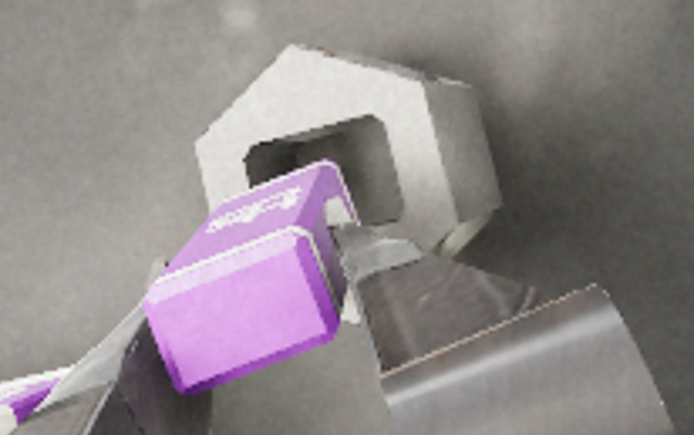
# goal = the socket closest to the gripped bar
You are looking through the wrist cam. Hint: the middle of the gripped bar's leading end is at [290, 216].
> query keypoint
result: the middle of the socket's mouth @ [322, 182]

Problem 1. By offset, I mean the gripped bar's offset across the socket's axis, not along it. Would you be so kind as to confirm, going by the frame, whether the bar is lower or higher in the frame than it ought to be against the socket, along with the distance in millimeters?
Lower, 4 mm
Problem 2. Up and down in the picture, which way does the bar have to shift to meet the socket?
Up
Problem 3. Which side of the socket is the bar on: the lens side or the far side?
the far side
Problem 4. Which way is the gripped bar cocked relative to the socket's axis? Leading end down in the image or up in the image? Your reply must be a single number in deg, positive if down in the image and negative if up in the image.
-8.3
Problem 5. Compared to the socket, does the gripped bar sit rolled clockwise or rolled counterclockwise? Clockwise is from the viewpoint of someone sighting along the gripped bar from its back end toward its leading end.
Counterclockwise
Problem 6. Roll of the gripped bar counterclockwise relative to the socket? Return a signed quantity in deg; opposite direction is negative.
6.5
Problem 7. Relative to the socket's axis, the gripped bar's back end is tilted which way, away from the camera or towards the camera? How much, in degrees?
Towards, 11.1°
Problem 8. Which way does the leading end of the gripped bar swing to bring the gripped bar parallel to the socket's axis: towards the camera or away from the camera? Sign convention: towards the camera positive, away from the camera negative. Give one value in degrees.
11.1
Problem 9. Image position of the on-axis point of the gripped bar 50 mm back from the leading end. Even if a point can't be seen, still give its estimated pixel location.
[253, 288]
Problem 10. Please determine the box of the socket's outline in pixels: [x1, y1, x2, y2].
[240, 109, 408, 254]
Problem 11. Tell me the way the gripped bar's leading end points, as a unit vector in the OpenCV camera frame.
[0.02, 0.01, 1.00]
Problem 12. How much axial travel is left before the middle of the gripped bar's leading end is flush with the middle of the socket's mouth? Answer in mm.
5 mm
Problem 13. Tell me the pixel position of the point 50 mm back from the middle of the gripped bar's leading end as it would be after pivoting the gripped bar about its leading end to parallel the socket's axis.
[166, 245]
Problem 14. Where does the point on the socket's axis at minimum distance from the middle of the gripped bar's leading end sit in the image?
[314, 183]
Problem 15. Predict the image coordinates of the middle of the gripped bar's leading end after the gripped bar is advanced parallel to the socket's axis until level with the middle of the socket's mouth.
[299, 214]
